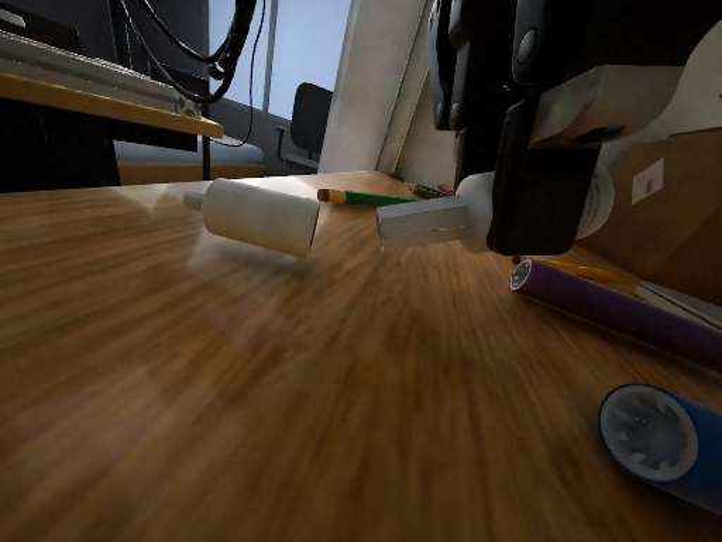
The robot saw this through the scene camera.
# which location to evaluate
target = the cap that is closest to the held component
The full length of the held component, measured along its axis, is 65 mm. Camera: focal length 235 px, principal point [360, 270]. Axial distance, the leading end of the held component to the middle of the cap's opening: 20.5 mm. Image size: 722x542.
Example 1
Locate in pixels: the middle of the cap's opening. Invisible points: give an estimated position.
[314, 231]
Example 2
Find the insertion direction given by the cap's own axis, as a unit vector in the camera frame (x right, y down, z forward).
[-0.96, -0.22, -0.18]
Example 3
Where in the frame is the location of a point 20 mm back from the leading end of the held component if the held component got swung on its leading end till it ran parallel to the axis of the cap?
[434, 244]
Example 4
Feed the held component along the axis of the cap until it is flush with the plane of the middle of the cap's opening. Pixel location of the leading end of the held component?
[317, 213]
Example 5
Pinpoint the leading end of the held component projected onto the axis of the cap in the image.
[373, 246]
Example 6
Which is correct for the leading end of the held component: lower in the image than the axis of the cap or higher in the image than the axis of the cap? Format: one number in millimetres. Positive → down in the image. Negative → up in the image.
-6
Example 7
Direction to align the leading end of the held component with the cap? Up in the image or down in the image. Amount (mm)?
6 mm down
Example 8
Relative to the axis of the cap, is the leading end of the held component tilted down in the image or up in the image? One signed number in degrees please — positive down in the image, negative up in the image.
+23.1
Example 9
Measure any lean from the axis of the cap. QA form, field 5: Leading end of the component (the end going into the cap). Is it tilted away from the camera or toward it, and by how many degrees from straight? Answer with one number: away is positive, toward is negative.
7.5°
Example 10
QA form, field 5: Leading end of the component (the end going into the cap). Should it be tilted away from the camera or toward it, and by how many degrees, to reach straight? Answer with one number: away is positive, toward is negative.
-7.5°
